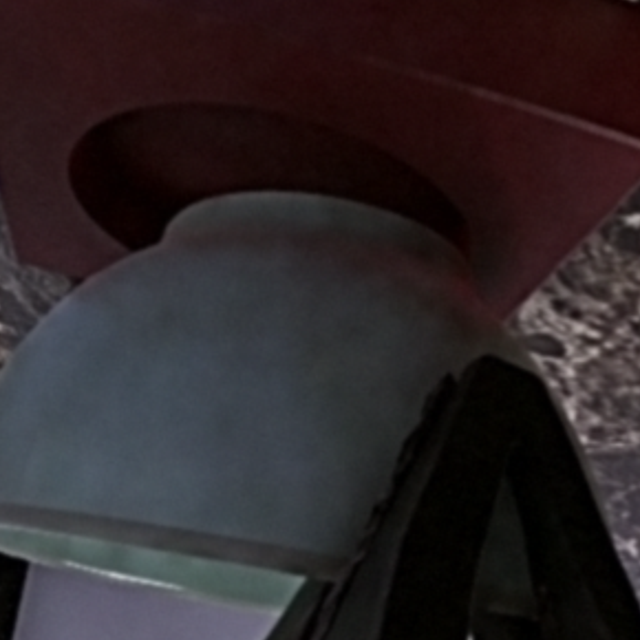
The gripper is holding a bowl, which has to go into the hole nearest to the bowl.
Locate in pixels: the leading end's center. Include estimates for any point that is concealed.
(318, 261)
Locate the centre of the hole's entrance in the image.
(266, 223)
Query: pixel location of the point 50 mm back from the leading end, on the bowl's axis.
(276, 528)
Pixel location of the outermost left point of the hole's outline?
(68, 178)
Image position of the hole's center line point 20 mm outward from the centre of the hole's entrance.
(240, 322)
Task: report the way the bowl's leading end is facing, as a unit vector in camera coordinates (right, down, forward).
[0.12, -0.95, 0.28]
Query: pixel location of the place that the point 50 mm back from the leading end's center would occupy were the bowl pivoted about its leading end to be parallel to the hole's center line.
(261, 523)
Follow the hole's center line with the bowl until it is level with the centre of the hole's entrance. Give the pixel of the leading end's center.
(321, 246)
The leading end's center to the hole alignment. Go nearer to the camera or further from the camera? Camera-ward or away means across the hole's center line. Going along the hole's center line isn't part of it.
nearer
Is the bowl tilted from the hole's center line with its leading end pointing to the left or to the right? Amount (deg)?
left, 3°
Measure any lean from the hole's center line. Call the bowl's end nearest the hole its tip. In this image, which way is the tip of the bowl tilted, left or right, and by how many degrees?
Left, 3 degrees
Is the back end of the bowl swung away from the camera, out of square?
Yes
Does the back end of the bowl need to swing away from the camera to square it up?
No
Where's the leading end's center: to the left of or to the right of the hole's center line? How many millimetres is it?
right, 11.0 mm
